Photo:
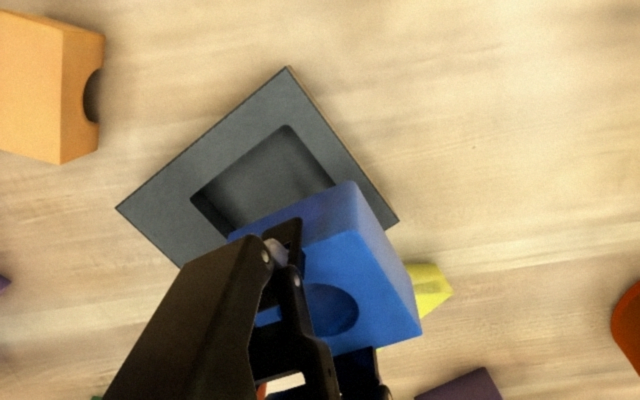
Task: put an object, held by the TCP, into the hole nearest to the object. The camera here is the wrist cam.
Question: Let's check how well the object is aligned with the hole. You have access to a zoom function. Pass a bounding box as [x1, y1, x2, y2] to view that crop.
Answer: [120, 20, 500, 400]
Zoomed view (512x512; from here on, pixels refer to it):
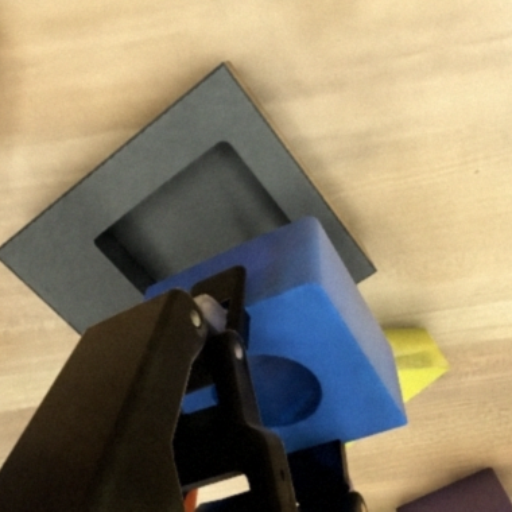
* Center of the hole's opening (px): (211, 255)
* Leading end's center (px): (271, 318)
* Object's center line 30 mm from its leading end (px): (267, 376)
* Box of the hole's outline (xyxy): [90, 135, 328, 354]
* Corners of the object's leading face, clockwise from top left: (142, 287), (313, 210), (392, 347), (240, 398)
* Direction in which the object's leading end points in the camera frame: [0.05, -0.55, 0.83]
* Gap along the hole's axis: 35 mm
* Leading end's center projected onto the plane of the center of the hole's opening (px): (270, 280)
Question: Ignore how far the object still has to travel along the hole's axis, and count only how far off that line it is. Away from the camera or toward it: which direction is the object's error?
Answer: Away from the camera.
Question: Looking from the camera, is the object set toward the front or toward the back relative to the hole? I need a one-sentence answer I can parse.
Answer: It is set toward the back.
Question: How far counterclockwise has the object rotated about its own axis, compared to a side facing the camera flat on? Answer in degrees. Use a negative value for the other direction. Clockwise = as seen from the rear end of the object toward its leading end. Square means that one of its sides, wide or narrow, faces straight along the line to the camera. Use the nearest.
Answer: 31.9
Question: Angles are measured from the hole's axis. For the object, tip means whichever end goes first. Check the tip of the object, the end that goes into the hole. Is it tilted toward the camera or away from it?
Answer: Toward the camera
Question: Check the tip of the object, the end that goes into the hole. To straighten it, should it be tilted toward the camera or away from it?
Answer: Away from it
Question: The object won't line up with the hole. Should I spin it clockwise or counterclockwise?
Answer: Spin it 7.7° counterclockwise.
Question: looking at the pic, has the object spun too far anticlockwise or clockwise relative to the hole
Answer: clockwise
